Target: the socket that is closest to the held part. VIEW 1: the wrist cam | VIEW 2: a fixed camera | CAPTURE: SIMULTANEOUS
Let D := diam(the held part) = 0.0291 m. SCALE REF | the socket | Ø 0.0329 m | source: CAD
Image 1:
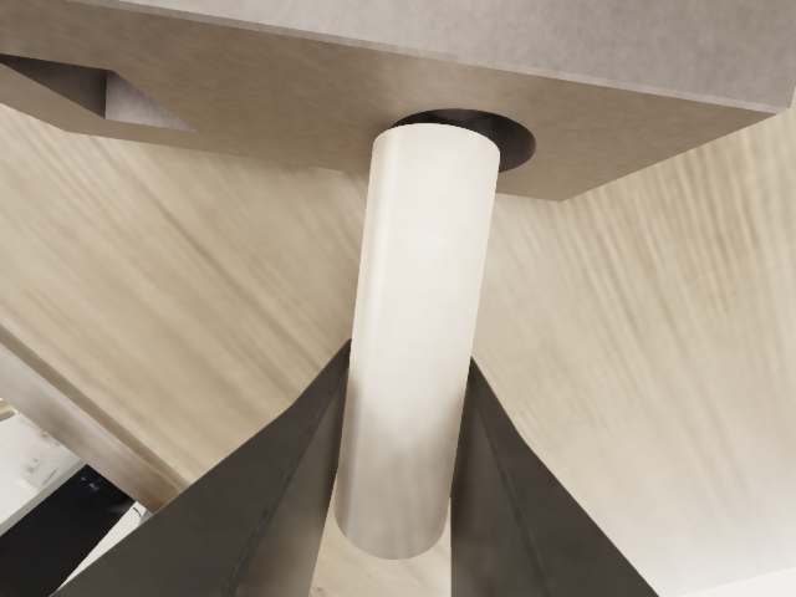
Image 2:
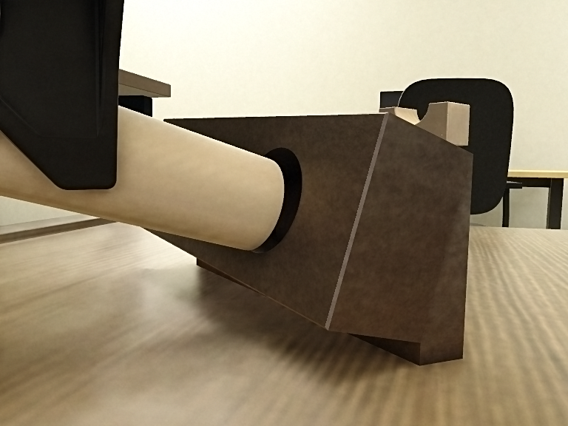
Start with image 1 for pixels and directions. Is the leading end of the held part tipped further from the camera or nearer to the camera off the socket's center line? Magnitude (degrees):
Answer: 0°
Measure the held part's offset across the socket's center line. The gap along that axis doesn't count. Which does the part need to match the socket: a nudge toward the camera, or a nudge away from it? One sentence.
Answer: It needs a nudge toward the camera.
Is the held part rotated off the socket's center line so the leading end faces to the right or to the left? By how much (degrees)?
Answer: 0°
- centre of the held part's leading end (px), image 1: [435, 155]
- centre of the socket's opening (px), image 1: [457, 150]
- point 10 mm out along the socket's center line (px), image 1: [450, 195]
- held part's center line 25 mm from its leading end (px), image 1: [421, 262]
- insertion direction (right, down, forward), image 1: [0.13, -0.99, -0.09]
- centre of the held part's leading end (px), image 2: [256, 204]
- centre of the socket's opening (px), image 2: [267, 199]
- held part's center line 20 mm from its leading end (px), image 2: [198, 187]
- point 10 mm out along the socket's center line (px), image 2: [240, 191]
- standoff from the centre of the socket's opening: 0.9 mm
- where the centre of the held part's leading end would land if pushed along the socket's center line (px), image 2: [258, 204]
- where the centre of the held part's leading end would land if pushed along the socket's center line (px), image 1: [435, 151]
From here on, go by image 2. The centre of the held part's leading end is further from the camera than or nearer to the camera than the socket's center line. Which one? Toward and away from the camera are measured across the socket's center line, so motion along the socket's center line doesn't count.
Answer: further
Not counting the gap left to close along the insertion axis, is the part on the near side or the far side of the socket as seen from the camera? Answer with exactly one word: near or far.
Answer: far
